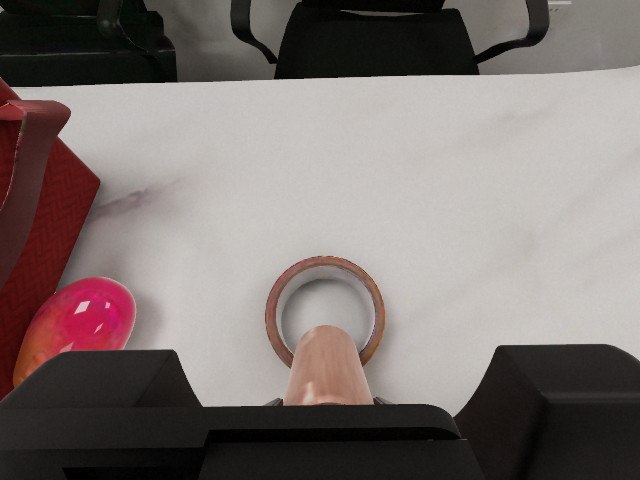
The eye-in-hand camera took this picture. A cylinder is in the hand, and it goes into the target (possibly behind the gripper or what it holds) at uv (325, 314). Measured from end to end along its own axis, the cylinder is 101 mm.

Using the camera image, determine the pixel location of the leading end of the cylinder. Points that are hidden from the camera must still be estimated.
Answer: (326, 355)
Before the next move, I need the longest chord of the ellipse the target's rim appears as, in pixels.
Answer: 102
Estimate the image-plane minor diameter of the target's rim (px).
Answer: 99
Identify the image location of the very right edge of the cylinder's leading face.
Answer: (357, 355)
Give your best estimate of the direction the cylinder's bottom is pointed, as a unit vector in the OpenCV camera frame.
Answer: [0.01, 0.00, 1.00]
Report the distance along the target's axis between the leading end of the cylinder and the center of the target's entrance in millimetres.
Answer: Hard to tell from nearly end-on: probably 9 to 35 mm. A look from the side would help.
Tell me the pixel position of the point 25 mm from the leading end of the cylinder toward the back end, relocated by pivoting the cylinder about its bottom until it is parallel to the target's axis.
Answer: (326, 354)
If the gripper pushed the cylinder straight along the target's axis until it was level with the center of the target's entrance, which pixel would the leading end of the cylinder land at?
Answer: (325, 356)
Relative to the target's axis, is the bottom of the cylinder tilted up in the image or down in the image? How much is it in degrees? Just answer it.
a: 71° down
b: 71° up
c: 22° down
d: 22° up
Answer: d
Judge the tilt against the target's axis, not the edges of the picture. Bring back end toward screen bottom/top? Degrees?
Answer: Toward screen top, 22°
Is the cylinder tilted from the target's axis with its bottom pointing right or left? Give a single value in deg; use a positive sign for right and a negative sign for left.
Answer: 1
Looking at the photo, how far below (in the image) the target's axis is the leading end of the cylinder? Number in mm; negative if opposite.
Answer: 30.7
